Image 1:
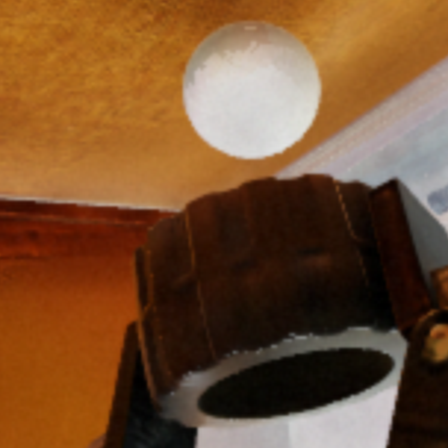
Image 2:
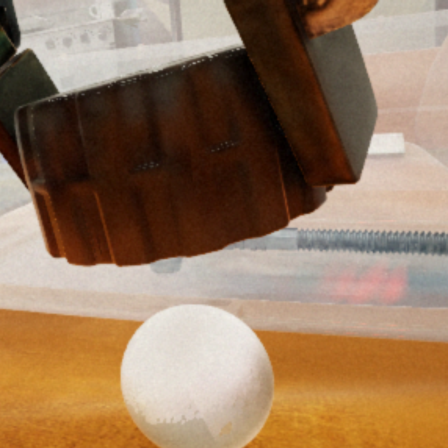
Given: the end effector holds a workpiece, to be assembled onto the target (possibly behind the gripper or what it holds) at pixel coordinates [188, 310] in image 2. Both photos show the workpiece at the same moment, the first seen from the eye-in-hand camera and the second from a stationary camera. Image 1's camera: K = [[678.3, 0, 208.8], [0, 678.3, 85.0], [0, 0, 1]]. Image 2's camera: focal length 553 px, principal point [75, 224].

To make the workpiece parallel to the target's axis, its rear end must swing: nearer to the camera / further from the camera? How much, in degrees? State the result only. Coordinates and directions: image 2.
further, 4.3 degrees
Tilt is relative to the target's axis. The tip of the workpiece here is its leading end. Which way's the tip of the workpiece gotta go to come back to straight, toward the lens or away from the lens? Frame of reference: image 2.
Toward
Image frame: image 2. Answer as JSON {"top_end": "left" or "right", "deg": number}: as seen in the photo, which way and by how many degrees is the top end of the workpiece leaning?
{"top_end": "left", "deg": 7.4}
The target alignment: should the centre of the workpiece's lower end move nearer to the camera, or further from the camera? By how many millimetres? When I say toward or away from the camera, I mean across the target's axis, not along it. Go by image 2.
further, 7.2 mm
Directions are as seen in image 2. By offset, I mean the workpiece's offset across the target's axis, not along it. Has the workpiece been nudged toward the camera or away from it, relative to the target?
Toward it
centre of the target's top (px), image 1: [266, 148]
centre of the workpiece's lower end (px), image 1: [263, 245]
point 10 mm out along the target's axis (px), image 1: [275, 184]
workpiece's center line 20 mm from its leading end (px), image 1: [283, 330]
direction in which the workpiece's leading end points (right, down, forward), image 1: [-0.16, -0.75, 0.64]
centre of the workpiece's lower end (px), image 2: [181, 213]
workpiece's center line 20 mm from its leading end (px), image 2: [160, 124]
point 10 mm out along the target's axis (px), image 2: [185, 270]
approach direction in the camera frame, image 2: [0.13, 0.97, 0.19]
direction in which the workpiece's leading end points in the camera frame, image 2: [0.26, 0.94, 0.24]
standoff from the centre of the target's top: 25.2 mm
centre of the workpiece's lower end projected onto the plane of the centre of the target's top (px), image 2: [191, 321]
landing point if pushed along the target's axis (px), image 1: [239, 149]
